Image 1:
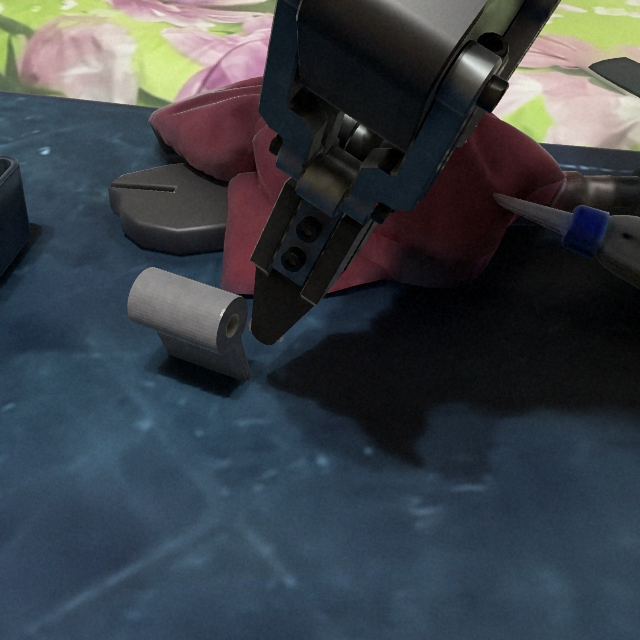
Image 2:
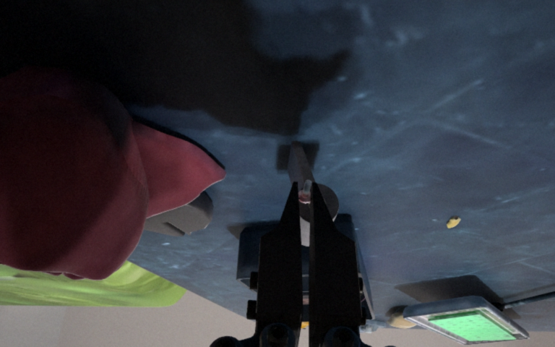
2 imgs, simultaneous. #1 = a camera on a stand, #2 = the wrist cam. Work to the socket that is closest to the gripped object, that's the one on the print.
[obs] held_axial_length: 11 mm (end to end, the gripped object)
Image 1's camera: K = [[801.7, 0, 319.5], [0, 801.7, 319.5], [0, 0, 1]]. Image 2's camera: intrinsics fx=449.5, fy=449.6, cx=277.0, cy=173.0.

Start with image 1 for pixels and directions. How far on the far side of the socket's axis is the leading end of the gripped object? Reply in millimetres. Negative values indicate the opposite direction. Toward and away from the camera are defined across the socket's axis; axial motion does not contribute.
+4

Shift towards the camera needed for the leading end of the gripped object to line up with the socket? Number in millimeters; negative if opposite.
+4

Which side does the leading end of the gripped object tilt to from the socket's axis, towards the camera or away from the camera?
towards

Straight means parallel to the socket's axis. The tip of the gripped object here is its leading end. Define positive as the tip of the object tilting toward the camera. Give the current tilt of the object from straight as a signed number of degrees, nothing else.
7

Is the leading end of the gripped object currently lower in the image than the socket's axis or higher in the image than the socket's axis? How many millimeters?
3 mm higher

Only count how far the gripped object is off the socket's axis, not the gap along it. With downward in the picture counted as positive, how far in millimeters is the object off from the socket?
-3 mm

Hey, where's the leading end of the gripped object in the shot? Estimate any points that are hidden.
(251, 319)

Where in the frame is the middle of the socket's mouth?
(232, 325)

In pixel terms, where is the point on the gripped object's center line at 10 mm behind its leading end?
(280, 337)

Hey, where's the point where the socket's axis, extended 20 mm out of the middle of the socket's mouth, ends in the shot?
(295, 347)

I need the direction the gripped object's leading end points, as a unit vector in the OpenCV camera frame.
[-0.84, -0.50, 0.20]

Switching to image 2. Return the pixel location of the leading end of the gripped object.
(304, 199)

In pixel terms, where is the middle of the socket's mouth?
(317, 203)

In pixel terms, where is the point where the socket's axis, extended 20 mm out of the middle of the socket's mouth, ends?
(323, 182)

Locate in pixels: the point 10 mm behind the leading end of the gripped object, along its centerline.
(308, 183)

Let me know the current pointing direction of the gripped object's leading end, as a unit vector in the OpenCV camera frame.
[-0.10, 0.62, 0.78]

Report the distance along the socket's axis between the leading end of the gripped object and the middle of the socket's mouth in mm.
3 mm

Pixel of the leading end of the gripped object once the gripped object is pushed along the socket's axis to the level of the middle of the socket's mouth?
(303, 201)

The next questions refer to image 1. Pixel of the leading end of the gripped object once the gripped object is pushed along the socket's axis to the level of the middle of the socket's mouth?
(242, 316)

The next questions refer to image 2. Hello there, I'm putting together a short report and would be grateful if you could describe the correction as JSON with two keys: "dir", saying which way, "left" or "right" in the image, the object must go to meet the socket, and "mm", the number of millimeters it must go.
{"dir": "right", "mm": 5}

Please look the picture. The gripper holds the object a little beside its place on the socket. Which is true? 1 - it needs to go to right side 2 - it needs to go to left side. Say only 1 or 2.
1
